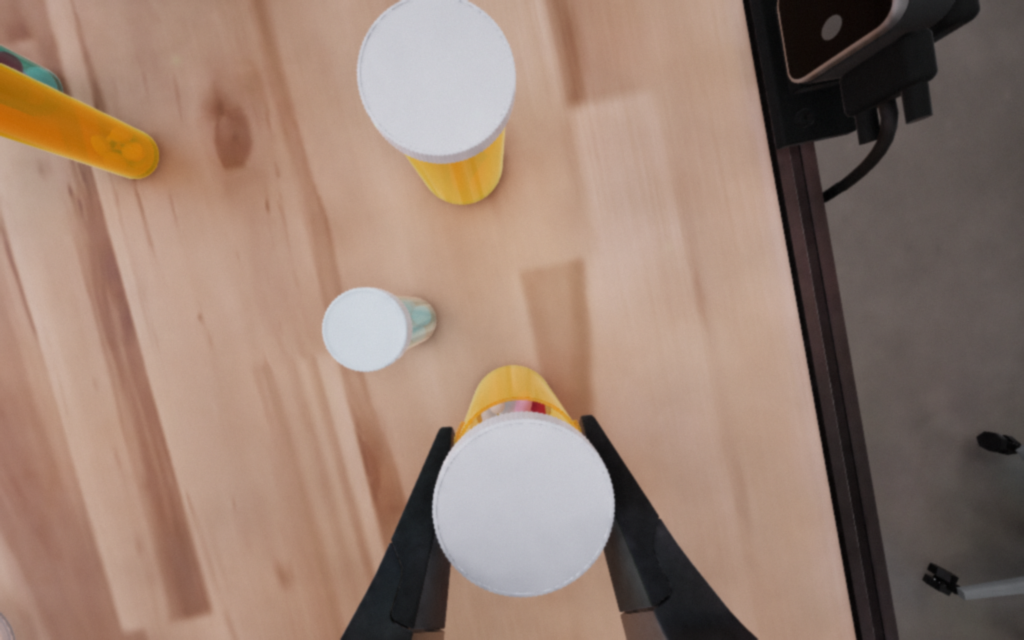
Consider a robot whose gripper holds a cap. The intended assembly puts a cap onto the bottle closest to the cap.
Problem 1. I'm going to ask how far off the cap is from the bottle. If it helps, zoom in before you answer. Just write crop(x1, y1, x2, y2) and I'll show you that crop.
crop(370, 310, 660, 600)
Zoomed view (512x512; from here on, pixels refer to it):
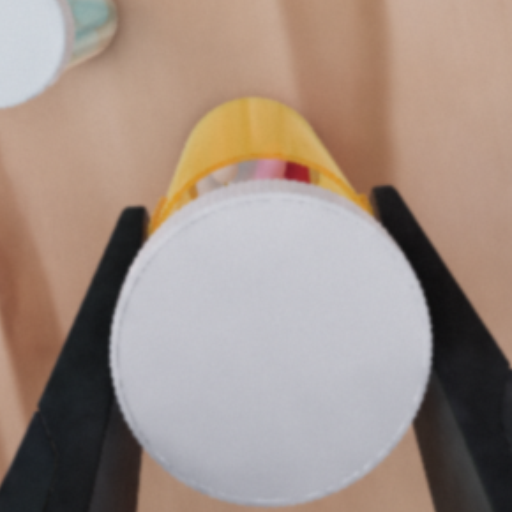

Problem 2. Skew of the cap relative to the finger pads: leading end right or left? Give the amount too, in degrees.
left, 1°

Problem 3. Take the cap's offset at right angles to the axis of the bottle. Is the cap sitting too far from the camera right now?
Yes

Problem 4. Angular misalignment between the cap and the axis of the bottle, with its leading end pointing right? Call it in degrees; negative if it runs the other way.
0

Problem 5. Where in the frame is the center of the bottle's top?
(265, 271)

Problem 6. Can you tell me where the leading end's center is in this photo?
(269, 328)

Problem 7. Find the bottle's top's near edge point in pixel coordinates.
(251, 153)

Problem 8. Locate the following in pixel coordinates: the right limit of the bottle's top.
(383, 255)

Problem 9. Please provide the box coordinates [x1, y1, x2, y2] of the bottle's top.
[147, 154, 382, 385]

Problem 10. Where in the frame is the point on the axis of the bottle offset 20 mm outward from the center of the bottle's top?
(272, 332)

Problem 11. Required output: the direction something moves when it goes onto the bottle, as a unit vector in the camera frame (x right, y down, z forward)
[-0.03, -0.05, 1.00]

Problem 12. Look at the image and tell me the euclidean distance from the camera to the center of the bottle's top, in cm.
12.0 cm

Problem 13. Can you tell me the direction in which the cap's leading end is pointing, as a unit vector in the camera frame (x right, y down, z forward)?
[-0.04, -0.04, 1.00]

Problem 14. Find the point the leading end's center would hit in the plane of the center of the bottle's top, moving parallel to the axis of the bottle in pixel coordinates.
(264, 281)
